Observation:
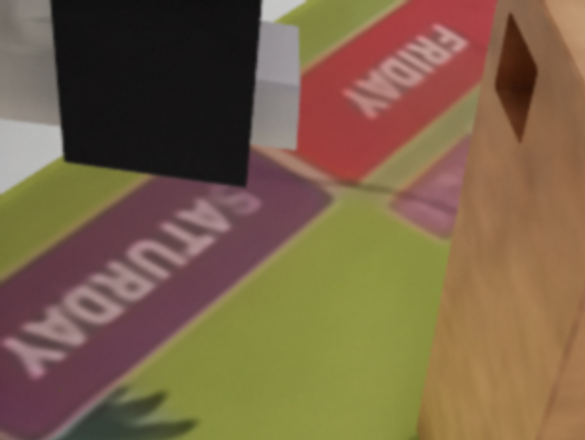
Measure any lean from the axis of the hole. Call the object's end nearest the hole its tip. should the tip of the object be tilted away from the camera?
yes

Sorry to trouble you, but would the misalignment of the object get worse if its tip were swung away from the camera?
No

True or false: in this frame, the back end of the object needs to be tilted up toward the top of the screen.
False

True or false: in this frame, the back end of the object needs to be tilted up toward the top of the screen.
False

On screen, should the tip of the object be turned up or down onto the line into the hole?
up

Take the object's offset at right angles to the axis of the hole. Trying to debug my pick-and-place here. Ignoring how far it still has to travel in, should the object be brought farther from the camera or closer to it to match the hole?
Farther

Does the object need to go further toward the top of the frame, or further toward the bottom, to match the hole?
Further toward the top

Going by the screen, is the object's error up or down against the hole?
The error is down on the screen.
